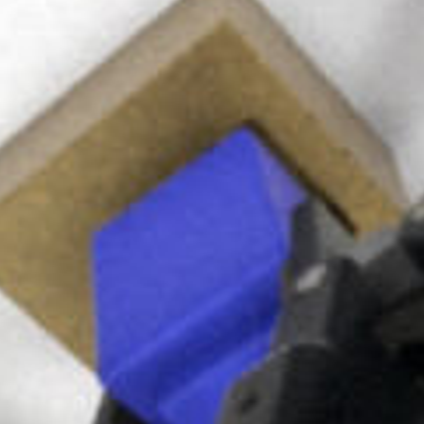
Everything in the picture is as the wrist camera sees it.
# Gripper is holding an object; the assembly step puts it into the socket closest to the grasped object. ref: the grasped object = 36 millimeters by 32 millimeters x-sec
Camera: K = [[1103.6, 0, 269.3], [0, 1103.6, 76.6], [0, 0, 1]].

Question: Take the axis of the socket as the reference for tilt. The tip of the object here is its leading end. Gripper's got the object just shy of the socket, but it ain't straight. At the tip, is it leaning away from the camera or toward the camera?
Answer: Toward
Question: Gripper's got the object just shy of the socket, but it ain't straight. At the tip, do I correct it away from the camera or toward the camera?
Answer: Away
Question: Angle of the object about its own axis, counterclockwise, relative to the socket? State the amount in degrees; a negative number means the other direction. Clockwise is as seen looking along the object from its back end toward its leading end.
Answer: -4
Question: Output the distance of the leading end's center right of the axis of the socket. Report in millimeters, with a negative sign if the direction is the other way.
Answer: -3.3
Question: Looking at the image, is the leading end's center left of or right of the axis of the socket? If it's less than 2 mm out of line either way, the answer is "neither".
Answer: Left
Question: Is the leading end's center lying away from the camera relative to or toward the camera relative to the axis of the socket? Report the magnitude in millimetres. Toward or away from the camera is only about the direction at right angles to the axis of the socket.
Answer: Toward, 2.5 mm
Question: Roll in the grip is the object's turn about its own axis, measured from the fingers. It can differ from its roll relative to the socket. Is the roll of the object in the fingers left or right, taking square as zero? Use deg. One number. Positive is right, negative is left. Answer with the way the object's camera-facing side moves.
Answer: 4
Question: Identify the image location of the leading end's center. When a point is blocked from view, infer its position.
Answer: [216, 232]
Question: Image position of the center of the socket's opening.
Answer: [234, 230]
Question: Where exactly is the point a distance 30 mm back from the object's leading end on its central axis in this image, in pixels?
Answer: [240, 338]
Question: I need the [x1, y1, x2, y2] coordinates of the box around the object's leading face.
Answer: [86, 120, 340, 333]
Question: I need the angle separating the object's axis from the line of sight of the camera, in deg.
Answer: 36 degrees
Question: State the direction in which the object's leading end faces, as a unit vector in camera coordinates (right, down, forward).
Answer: [-0.17, -0.45, 0.88]
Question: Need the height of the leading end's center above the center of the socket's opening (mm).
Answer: 4.9 mm
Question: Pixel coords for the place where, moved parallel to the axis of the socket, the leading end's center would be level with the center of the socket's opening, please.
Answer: [216, 219]
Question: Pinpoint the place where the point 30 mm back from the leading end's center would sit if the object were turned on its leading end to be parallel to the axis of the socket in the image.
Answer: [216, 326]
